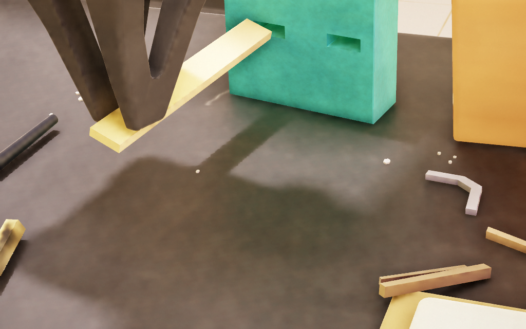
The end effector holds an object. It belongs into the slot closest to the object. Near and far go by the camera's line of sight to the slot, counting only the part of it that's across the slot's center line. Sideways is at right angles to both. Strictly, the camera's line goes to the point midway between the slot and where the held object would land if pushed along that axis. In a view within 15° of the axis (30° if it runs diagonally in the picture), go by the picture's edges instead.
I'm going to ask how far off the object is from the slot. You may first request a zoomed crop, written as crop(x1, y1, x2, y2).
crop(200, 0, 330, 130)
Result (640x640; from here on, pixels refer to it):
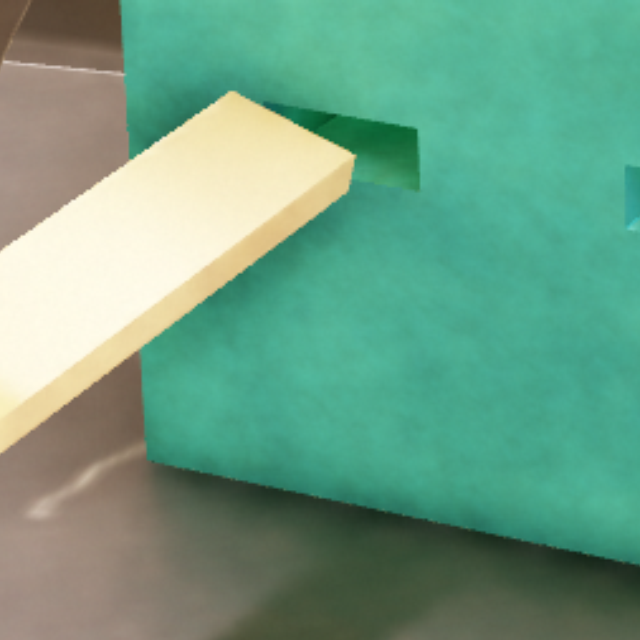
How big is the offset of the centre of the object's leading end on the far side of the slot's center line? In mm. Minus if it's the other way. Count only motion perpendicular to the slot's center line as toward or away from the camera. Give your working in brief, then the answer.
Leading end at x=292, y=139, slot at x=341, y=146
Gap along the axis ≈ 2.4 mm
Pushed straight in, it lands at x=309, y=127
Its miss has a component of 15.8 px further from the camera
Scale that way ≈ 11.53 px/mm
Offset = 15.8 / 11.53 = 1.4 mm
=> 1.4
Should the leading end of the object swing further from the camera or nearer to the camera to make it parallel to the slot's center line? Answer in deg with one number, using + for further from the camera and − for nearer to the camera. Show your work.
If it were straight, the object would be seen about 37° from end-on
It's seen about 38° from end-on
Its tail end leans 38 - 37 = 1° further from the camera, so its leading end points nearer to the camera
=> 1
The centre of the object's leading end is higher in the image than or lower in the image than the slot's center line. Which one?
Higher
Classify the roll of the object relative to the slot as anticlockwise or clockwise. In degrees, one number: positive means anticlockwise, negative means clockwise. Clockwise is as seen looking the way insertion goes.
-16
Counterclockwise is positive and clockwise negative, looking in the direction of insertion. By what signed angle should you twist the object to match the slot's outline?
+16°
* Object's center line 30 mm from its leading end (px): x=59, y=304
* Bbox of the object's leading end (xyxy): [224, 90, 360, 188]
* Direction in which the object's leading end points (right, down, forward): [0.50, -0.45, 0.74]
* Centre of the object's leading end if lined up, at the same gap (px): x=324, y=158
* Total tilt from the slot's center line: 1°
